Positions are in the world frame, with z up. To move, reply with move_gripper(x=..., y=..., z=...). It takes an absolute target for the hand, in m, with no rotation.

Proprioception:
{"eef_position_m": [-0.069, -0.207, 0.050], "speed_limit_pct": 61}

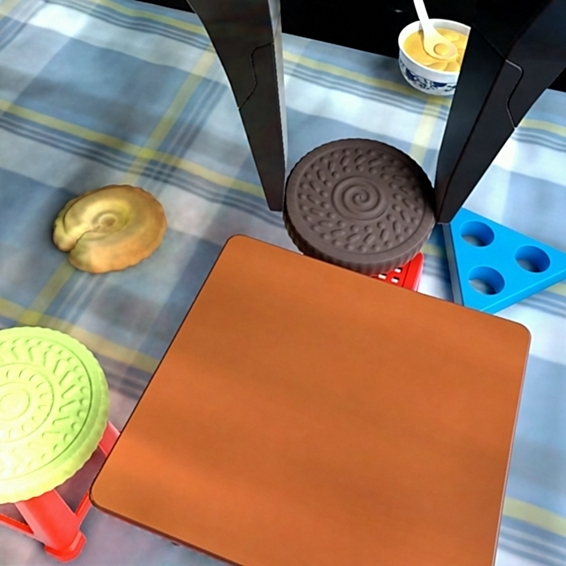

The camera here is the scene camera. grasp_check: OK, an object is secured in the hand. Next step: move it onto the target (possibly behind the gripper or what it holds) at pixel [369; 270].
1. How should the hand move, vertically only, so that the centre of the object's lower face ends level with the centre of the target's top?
move_gripper(x=-0.069, y=-0.207, z=0.044)

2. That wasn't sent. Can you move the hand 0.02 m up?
move_gripper(x=-0.069, y=-0.207, z=0.070)
